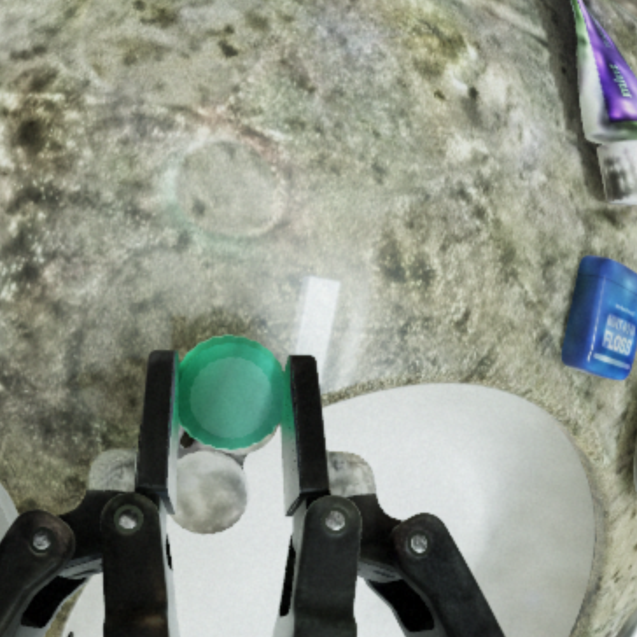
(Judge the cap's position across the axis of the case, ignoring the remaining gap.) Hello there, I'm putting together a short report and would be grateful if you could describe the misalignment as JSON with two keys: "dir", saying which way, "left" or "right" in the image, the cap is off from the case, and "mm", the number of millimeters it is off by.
{"dir": "left", "mm": 1.3}

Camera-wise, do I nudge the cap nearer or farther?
farther

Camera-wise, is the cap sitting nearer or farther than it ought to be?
nearer
